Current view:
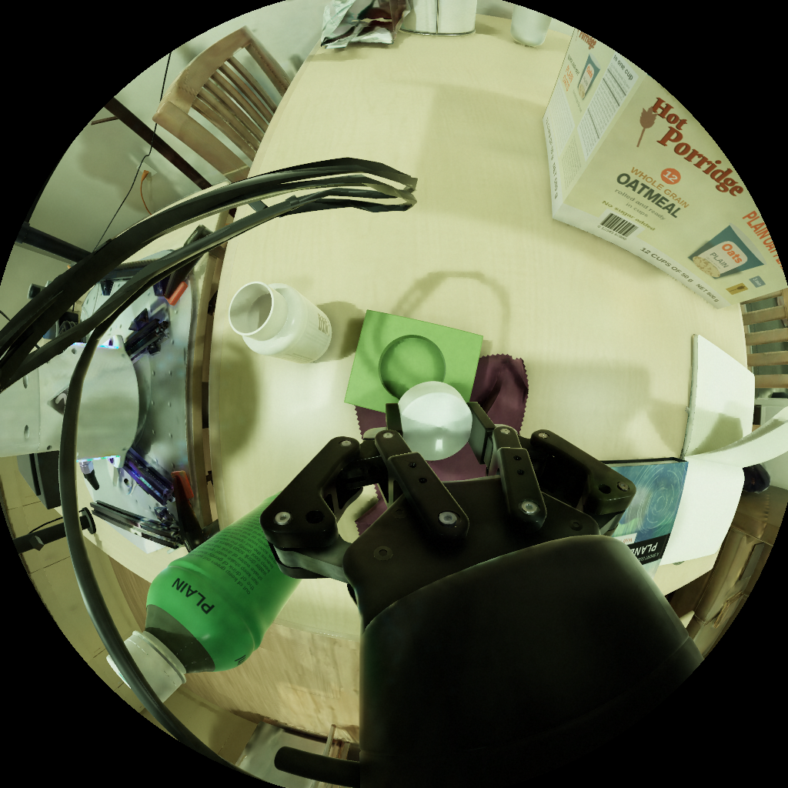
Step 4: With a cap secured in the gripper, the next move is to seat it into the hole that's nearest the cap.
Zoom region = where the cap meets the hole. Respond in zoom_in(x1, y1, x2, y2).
zoom_in(280, 240, 550, 510)
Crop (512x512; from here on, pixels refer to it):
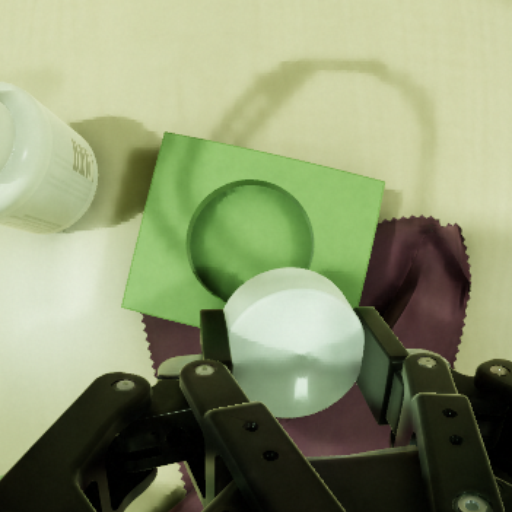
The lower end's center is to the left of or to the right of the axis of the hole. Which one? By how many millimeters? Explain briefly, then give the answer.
Lower end at [285, 331], hole at [249, 242]
Gap along the axis ≈ 24.2 mm
Pushed straight in, it lands at [283, 326]
Its miss has a component of 33.4 px right
Scale that way ≈ 2.69 px/mm
Offset = 33.4 / 2.69 = 12.4 mm
=> right, 12.4 mm
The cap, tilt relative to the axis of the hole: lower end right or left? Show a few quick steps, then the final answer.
Lower end at [285, 331]
10 mm back along its center line: [291, 345]
If it were straight, that would be at [287, 333]
The difference has a component of 4.1 px right
At about 3.23 px/mm, that's 4.1 / 3.23 = 1.3 mm
Its rear end leans asin(1.3 / 10) = 7° that way, so its lower end points left
=> left
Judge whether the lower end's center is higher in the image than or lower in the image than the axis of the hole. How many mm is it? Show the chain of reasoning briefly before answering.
Lower end at [285, 331], hole at [249, 242]
Gap along the axis ≈ 24.2 mm
Pushed straight in, it lands at [283, 326]
Its miss has a component of 84.0 px toward the bottom of the picture
Scale that way ≈ 2.69 px/mm
Offset = 84.0 / 2.69 = 31.2 mm
=> lower, 31.2 mm
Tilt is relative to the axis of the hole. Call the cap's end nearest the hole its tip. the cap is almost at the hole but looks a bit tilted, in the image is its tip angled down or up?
its tip is angled up.
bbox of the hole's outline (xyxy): [186, 179, 314, 307]
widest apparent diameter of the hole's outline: 128 px
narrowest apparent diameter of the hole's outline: 127 px
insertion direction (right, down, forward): [0.09, 0.00, 1.00]
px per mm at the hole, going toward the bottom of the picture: 2.7
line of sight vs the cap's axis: 28°
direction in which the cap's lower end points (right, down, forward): [-0.04, -0.37, 0.93]
